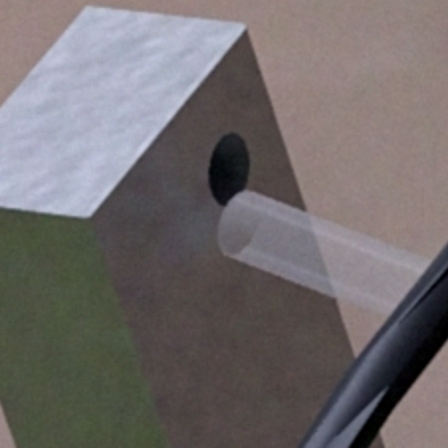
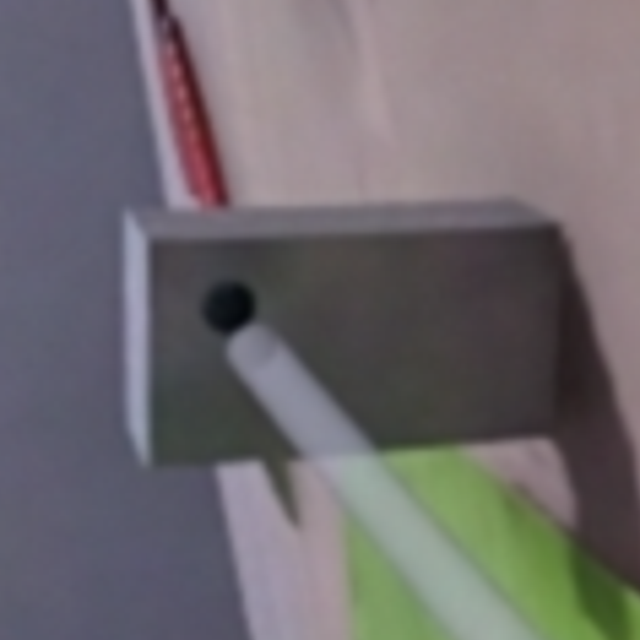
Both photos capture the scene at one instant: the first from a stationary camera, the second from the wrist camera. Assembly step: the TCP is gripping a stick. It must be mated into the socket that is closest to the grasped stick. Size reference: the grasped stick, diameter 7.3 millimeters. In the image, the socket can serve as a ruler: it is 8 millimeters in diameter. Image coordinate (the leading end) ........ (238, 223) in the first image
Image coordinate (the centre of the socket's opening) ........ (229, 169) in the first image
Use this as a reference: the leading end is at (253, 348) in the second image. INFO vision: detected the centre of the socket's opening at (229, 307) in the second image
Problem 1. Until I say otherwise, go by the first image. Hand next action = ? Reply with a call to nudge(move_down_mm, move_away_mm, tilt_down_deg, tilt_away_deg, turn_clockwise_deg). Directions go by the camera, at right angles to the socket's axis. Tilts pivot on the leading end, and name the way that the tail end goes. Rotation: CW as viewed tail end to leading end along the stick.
nudge(-5.6, 2.0, -11, 2, 0)
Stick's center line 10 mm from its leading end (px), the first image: (311, 251)
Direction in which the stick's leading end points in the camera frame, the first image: [-0.75, -0.29, 0.59]
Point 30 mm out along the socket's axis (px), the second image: (275, 368)
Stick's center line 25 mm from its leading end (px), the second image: (318, 428)
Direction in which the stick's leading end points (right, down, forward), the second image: [-0.38, -0.19, 0.90]
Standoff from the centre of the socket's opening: 3.4 mm
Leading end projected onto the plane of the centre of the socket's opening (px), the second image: (248, 342)
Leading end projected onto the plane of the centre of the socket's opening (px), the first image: (212, 220)
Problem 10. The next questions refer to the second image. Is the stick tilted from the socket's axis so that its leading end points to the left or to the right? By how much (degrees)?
7° left
